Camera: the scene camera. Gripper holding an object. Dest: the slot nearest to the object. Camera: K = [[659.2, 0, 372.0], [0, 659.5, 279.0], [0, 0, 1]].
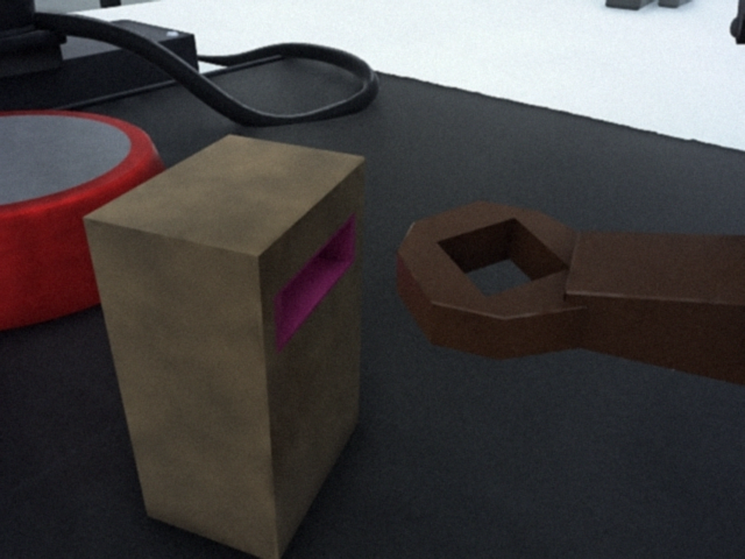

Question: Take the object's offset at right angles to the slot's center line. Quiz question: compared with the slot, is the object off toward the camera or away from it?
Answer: Toward it
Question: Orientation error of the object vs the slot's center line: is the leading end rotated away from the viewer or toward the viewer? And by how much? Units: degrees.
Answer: 0°
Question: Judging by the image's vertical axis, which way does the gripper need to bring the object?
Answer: Down
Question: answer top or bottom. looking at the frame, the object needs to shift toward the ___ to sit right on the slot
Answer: bottom
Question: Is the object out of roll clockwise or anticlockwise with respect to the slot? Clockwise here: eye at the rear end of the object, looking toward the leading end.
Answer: Anticlockwise
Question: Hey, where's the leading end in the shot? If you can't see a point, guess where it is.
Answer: [405, 257]
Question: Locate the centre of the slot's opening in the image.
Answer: [319, 276]
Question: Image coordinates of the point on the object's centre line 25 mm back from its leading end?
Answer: [537, 284]
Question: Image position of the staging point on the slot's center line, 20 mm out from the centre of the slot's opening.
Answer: [413, 297]
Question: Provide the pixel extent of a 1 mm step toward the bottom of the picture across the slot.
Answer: 4.9
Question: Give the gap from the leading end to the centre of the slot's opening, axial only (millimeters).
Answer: 18
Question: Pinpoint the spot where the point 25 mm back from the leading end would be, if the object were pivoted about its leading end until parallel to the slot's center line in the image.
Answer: [537, 284]
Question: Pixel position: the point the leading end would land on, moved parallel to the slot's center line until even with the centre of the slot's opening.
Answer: [319, 239]
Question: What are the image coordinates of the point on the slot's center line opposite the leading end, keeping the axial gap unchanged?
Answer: [402, 295]
